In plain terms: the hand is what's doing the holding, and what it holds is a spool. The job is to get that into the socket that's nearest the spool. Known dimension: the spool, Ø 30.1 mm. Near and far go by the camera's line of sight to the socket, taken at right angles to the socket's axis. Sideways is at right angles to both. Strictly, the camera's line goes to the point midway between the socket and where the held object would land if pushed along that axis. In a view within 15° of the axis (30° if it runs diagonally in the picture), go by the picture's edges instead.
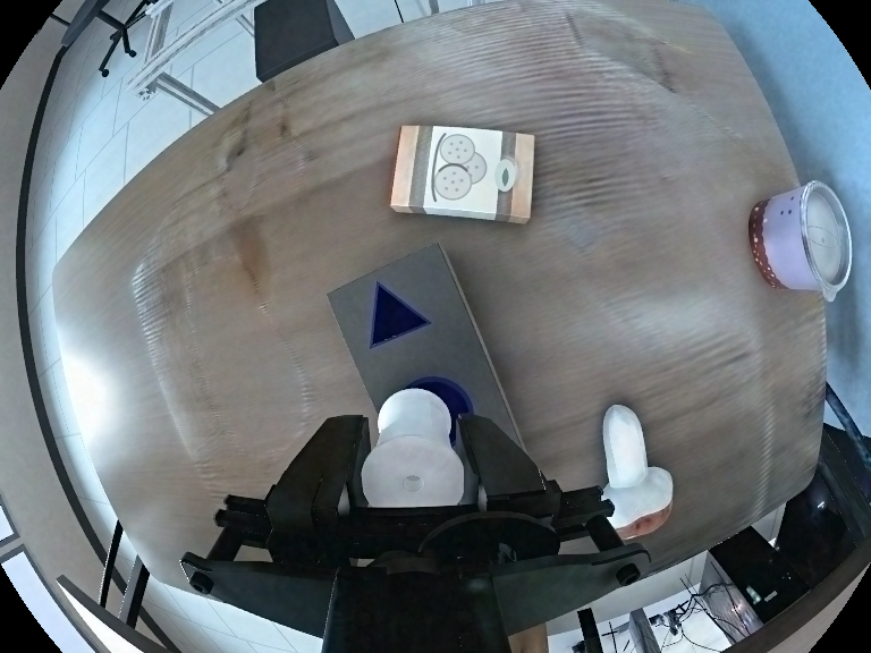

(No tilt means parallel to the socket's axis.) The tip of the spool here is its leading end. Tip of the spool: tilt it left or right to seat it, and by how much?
Right by 9.0°
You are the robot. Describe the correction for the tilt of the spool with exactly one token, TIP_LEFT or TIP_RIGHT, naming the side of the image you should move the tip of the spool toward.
TIP_RIGHT
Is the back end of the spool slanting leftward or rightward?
It slants rightward.
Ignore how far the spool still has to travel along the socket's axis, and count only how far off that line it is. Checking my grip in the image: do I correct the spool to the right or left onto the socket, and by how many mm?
Right, 6.3 mm
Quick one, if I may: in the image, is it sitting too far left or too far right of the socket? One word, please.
left
